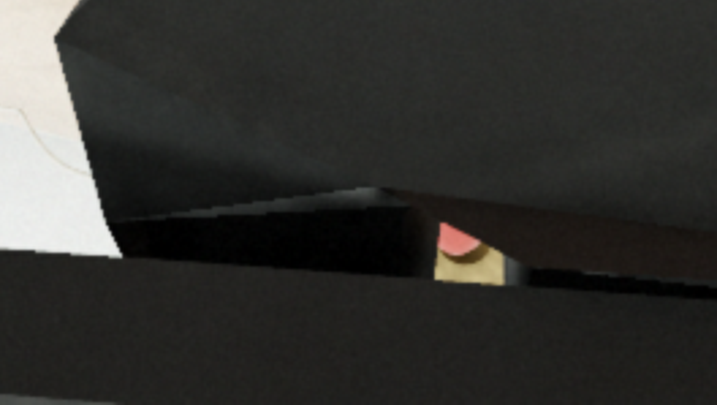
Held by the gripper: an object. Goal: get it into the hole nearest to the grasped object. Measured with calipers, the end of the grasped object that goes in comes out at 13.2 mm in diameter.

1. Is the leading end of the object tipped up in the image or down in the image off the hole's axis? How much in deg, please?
Unclear from this view: somewhere between 32° up and 41° down. A closer look or another angle would help.
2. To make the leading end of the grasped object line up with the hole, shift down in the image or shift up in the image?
Up
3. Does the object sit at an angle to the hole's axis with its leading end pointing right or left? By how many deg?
Can't tell exactly from this view: somewhere between 55° left and 18° right. I'd look again from closer, or from another side.
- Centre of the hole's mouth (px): (464, 230)
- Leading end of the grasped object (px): (456, 230)
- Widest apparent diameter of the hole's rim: 67 px
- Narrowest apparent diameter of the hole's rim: 60 px
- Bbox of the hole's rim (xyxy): [434, 198, 494, 264]
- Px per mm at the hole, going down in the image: 4.2
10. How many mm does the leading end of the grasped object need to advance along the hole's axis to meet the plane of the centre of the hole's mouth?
Hard to tell when looking along the axis: about 19 to 45 mm. A look from the side would settle it.
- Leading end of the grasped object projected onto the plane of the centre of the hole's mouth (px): (452, 250)
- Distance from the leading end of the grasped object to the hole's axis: 5.4 mm
